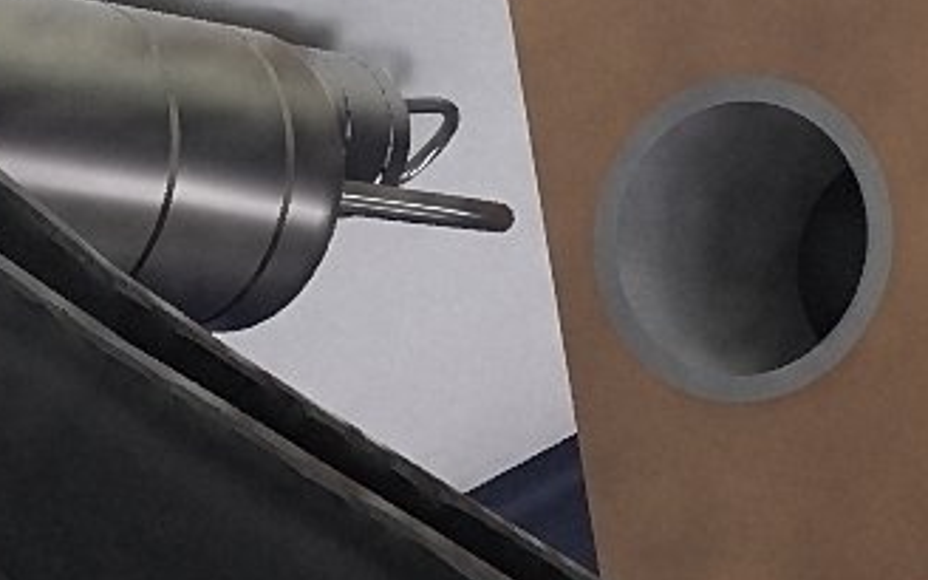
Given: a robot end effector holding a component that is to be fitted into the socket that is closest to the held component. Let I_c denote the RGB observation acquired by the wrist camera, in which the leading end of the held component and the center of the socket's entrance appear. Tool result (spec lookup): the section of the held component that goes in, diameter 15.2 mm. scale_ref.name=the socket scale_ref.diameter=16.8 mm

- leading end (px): [470, 215]
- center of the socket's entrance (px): [739, 238]
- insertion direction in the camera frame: [0.55, 0.06, 0.83]
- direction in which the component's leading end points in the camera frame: [0.72, 0.09, 0.69]
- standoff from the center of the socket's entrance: 31.4 mm
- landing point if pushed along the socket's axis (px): [726, 254]
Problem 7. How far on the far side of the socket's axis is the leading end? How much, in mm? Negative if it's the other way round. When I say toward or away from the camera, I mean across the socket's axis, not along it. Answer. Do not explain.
0.7
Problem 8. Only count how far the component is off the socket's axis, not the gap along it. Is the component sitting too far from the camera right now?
Yes
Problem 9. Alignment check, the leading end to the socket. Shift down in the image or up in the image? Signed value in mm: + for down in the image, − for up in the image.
-1.1
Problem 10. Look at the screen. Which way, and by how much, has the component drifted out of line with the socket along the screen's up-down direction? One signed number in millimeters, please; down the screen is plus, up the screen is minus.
+1.1 mm
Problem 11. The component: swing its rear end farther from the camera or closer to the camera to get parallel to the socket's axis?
closer
